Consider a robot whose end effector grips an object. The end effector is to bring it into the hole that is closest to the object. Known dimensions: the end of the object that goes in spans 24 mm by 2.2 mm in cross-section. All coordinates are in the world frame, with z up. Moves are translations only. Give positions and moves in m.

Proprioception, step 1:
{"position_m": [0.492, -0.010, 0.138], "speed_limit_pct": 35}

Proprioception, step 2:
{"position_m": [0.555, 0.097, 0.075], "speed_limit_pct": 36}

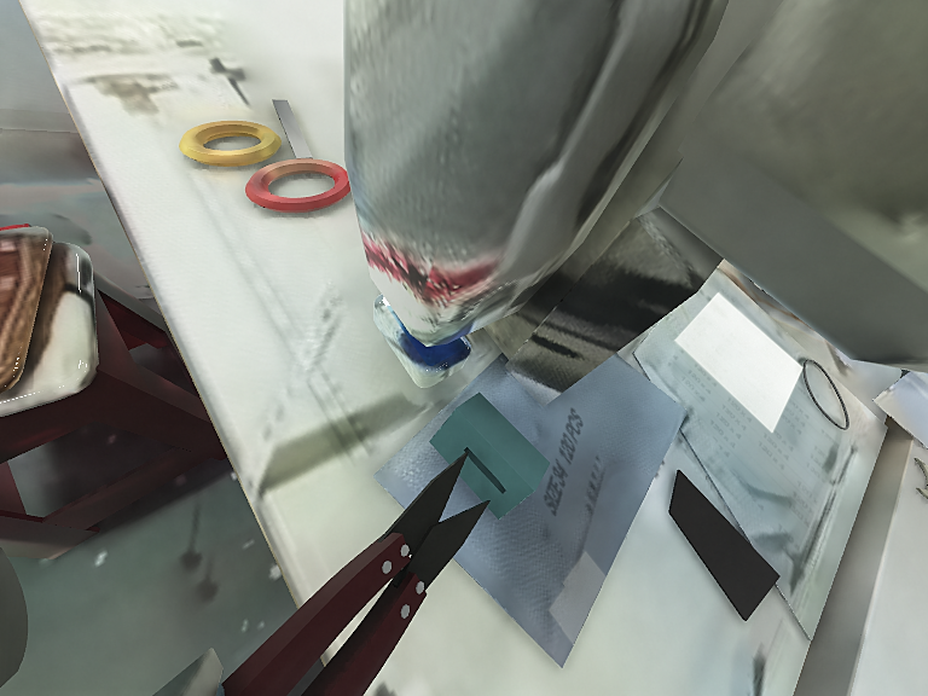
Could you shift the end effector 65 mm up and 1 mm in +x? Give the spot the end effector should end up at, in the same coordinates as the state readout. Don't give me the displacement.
[0.556, 0.097, 0.140]
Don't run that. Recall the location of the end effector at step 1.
[0.492, -0.010, 0.138]
